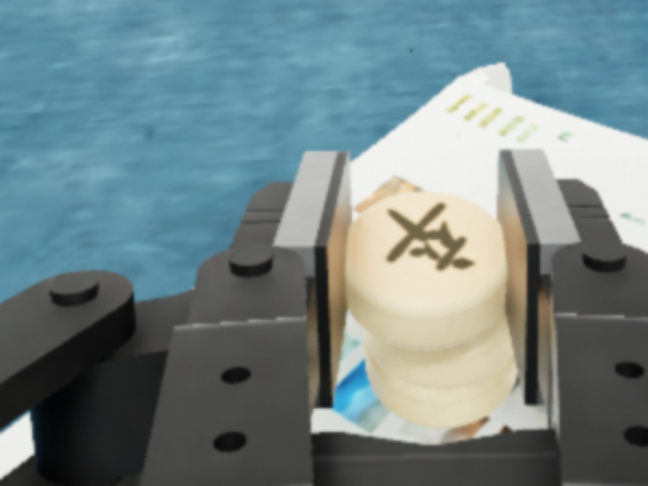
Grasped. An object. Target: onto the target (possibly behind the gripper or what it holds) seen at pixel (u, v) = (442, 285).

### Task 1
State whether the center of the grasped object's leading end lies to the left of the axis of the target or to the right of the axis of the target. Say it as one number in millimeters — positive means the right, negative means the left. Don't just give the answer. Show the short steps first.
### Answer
Bottom at (425, 289), target at (442, 285)
Gap along the axis ≈ 2.2 mm
Pushed straight on, it lands at (425, 299)
Its miss has a component of 16.4 px to the left
Scale that way ≈ 6.41 px/mm
Offset = 16.4 / 6.41 = 2.6 mm
=> -2.6
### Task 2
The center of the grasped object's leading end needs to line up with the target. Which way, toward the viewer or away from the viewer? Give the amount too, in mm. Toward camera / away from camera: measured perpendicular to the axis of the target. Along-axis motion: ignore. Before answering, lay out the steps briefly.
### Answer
Bottom at (425, 289), target at (442, 285)
Gap along the axis ≈ 2.2 mm
Pushed straight on, it lands at (425, 299)
Its miss has a component of 14.0 px toward the viewer
Scale that way ≈ 4.84 px/mm
Offset = 14.0 / 4.84 = 2.9 mm
=> Away, 2.9 mm
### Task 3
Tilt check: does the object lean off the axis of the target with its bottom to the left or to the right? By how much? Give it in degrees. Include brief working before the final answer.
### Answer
Bottom at (425, 289)
10 mm back along its center line: (425, 241)
If it were straight, that would be at (425, 242)
The difference has a component of 0.3 px to the right
At about 6.74 px/mm, that's 0.3 / 6.74 = 0.0 mm
Its top leans asin(0.0 / 10) = 0° that way
=> 0 degrees
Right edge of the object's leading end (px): (508, 289)
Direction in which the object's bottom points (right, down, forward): [0.00, 0.85, 0.53]
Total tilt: 1 degree
